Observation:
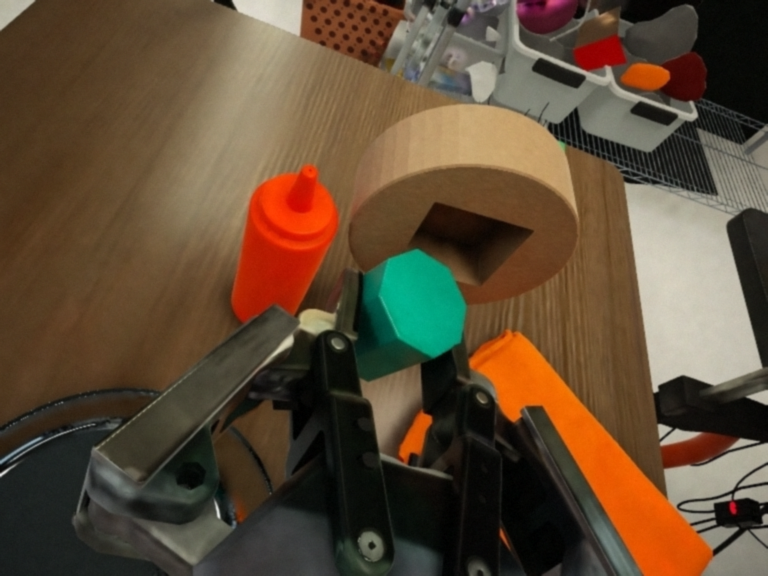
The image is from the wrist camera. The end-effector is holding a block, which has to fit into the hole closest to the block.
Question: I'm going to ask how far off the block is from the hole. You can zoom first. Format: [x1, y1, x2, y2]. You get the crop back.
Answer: [300, 100, 660, 460]
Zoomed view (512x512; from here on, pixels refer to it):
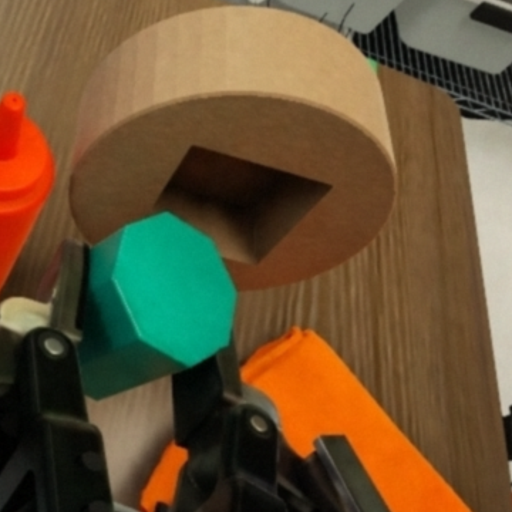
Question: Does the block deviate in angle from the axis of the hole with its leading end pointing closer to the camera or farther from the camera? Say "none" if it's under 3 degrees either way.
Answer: none
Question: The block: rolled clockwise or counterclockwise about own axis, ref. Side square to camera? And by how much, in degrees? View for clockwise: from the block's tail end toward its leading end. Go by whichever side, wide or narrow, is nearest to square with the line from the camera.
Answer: 31 degrees clockwise
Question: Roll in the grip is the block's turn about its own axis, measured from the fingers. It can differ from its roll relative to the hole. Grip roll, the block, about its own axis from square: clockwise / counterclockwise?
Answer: clockwise
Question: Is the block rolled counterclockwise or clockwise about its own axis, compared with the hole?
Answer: clockwise
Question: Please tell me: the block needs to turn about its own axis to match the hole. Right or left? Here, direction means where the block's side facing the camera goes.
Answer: left
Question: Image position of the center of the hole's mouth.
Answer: (227, 212)
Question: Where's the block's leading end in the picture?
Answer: (144, 252)
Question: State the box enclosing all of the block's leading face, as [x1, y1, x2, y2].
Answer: [79, 207, 217, 289]
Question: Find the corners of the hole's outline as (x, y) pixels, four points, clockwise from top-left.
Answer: (191, 144), (334, 185), (256, 265), (134, 235)
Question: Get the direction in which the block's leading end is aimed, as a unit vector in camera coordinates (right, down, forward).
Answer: [0.19, -0.83, 0.53]
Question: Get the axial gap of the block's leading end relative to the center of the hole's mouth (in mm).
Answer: 15.7
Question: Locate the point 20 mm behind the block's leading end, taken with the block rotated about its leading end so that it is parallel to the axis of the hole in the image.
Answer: (140, 315)
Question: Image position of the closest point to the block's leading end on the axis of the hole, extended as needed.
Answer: (228, 257)
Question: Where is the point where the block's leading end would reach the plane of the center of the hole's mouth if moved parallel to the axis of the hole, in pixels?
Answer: (147, 207)
